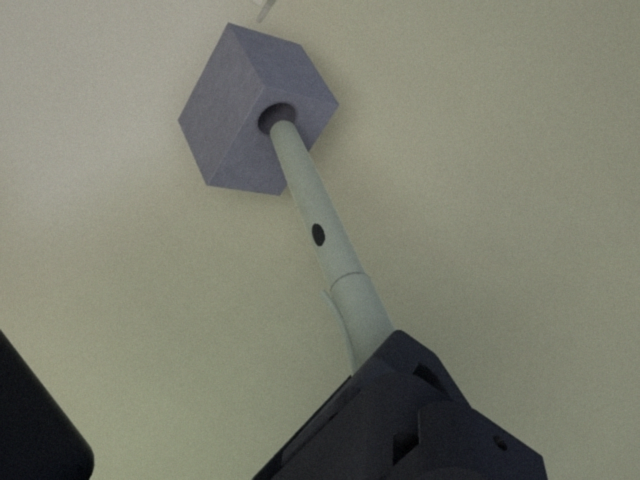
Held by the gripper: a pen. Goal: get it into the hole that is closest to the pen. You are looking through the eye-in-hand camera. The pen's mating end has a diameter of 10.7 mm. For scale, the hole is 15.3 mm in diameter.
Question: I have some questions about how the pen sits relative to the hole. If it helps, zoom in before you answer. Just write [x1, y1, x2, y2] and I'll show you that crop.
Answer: [210, 80, 350, 220]
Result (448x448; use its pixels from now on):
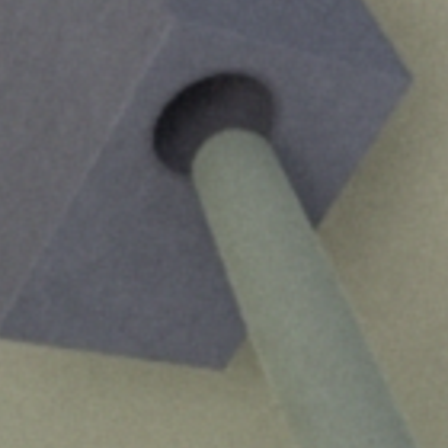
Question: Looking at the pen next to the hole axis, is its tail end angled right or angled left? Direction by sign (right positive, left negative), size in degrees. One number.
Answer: -4
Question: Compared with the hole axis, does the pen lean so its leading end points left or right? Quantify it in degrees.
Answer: right, 4 degrees
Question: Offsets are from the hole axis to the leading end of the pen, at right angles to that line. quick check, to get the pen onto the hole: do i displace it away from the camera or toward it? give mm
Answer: toward the camera, 2.7 mm
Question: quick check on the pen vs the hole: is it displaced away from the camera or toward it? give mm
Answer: away from the camera, 2.7 mm
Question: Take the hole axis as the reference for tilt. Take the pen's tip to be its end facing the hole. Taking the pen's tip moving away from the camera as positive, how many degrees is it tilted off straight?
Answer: 9°
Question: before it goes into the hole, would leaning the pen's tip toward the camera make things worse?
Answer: no
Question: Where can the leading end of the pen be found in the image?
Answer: (228, 156)
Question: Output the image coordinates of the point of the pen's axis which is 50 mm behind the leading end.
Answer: (345, 427)
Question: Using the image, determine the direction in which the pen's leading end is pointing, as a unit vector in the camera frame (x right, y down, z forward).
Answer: [-0.28, -0.67, 0.69]
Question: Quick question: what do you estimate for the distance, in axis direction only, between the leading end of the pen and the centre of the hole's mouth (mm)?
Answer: 2.9 mm
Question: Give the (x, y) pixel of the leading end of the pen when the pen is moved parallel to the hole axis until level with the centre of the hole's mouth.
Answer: (219, 140)
